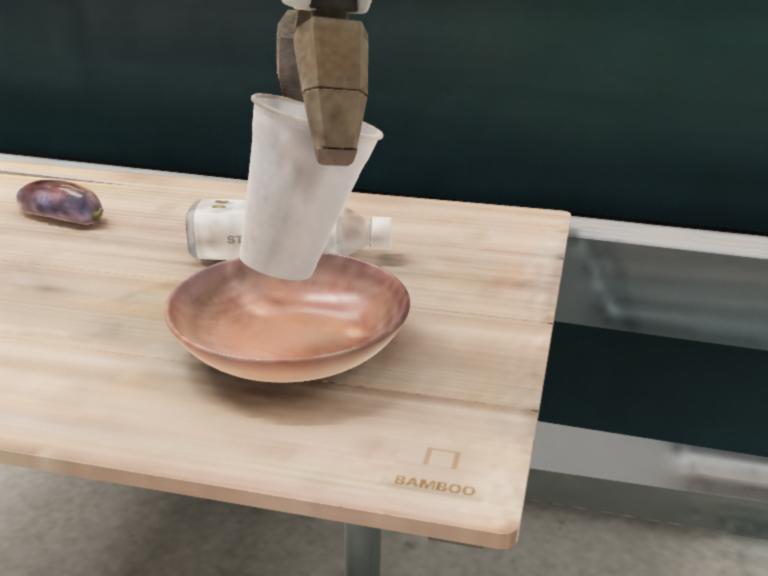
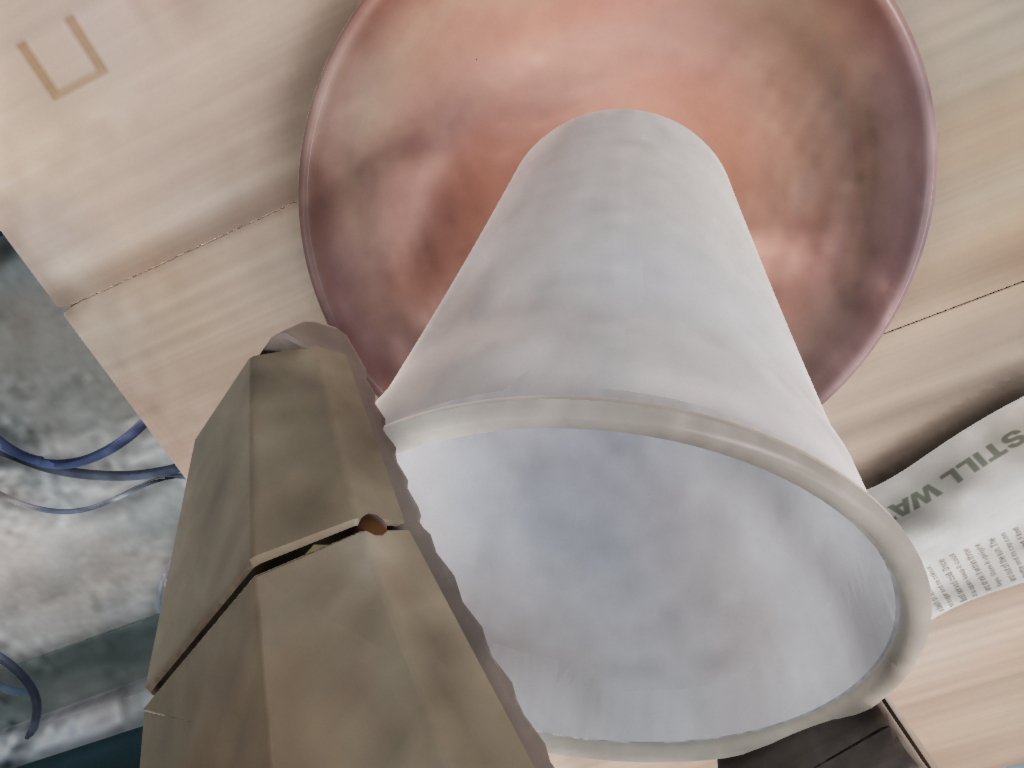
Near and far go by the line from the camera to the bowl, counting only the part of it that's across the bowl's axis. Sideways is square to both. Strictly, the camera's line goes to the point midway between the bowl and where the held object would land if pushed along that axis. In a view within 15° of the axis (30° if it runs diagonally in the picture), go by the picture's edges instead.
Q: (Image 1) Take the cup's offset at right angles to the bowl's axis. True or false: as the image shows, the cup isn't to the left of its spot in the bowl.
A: False

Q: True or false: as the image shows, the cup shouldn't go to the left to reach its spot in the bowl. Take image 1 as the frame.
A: True

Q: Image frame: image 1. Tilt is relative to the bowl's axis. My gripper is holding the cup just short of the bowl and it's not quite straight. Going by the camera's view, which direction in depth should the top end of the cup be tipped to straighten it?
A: Toward the camera

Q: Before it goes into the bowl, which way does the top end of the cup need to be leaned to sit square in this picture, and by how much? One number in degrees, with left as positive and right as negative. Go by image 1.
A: 17°

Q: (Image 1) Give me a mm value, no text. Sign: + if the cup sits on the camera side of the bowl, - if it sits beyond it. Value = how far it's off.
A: 16.2

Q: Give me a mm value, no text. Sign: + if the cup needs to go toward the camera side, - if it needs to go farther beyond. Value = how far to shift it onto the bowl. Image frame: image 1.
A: -16.2

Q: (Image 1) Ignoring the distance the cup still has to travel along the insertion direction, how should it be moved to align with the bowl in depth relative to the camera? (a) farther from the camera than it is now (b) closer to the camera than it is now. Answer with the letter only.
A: a
